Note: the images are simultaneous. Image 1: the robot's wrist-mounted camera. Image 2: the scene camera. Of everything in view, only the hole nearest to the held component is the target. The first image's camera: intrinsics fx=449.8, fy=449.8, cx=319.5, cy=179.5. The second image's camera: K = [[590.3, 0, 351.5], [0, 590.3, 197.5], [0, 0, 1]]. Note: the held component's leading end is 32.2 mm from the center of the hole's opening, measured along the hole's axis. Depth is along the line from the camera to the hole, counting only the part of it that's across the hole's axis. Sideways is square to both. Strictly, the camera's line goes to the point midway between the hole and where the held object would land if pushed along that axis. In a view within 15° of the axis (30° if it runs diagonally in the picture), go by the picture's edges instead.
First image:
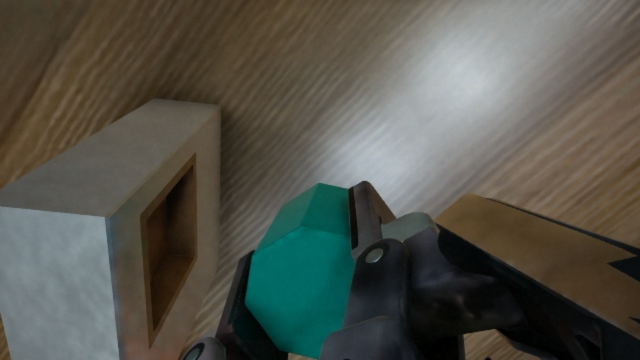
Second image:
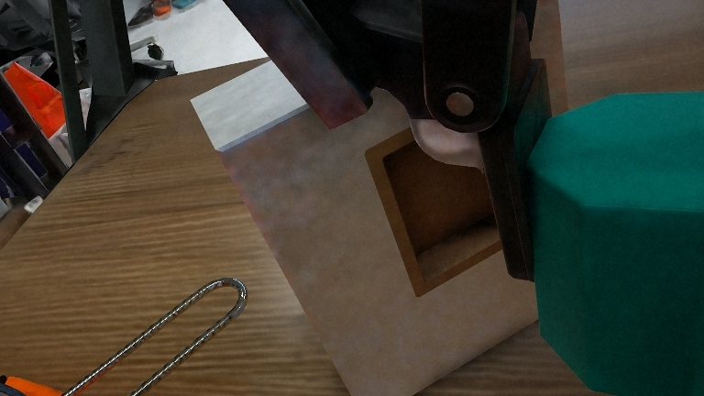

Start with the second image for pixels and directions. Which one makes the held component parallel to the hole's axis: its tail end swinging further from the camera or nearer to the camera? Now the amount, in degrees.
7 degrees further
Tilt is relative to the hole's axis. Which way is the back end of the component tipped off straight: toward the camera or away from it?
The back end is tipped toward the camera.
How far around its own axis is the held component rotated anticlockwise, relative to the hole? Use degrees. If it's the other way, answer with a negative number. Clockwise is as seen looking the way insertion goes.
-6
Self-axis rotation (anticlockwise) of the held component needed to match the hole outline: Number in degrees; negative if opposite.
+6
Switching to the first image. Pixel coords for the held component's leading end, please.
(265, 250)
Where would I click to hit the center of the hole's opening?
(174, 241)
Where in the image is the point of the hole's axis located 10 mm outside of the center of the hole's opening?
(204, 244)
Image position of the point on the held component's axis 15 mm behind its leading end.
(312, 260)
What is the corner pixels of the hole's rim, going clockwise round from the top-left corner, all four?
(193, 163), (194, 256), (153, 333), (146, 220)
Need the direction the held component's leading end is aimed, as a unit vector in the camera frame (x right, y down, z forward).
[-0.98, -0.21, 0.06]
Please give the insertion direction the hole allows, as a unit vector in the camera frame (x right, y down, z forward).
[-0.99, -0.10, 0.00]
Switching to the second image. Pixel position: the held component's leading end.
(583, 196)
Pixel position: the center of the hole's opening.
(471, 188)
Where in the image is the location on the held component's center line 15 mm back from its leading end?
(635, 231)
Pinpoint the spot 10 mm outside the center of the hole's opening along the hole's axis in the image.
(494, 208)
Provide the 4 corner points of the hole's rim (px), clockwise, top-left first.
(381, 157), (525, 81), (544, 214), (424, 283)
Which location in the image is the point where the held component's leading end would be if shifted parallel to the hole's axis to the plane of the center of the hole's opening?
(491, 133)
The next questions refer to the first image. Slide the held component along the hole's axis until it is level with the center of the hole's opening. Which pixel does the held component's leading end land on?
(160, 239)
